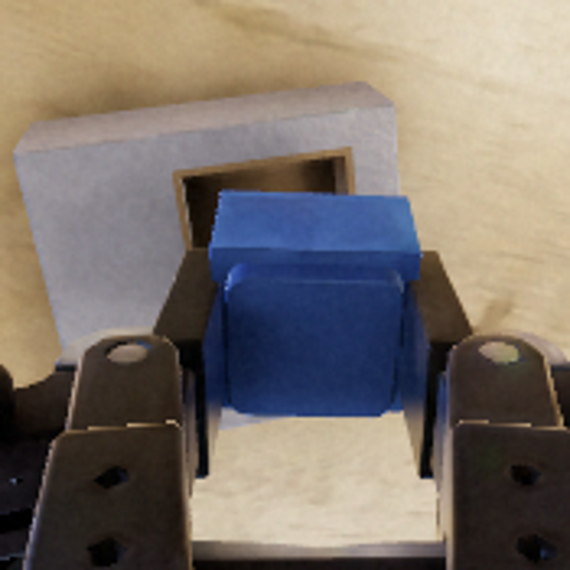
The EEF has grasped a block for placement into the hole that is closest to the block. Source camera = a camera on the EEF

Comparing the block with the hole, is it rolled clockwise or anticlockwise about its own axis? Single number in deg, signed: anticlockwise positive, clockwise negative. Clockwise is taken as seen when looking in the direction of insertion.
-6.8

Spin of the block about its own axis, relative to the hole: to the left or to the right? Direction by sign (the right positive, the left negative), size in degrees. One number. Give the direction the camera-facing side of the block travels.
6.8

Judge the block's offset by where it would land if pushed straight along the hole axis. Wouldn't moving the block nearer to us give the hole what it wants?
No

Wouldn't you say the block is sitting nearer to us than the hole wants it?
Yes

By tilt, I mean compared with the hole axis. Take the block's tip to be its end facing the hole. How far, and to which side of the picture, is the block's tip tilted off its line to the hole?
12.2° to the right

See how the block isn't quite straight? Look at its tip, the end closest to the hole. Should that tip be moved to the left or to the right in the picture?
Left

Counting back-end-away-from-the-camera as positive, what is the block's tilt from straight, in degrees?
4.9 degrees

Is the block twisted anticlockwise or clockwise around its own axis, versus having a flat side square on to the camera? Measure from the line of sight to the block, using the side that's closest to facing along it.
clockwise

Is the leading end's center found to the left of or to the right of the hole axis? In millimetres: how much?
right, 4.7 mm

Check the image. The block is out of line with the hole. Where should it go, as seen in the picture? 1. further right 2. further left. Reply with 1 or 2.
2

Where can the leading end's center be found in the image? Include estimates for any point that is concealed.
[312, 272]

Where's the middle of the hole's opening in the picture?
[273, 243]

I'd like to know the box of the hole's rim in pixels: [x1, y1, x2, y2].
[180, 154, 357, 327]

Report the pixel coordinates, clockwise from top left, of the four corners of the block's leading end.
[221, 189], [409, 196], [392, 345], [225, 341]

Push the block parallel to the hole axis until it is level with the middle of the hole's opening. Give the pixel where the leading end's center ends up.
[291, 225]

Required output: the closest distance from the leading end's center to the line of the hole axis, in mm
5.2 mm
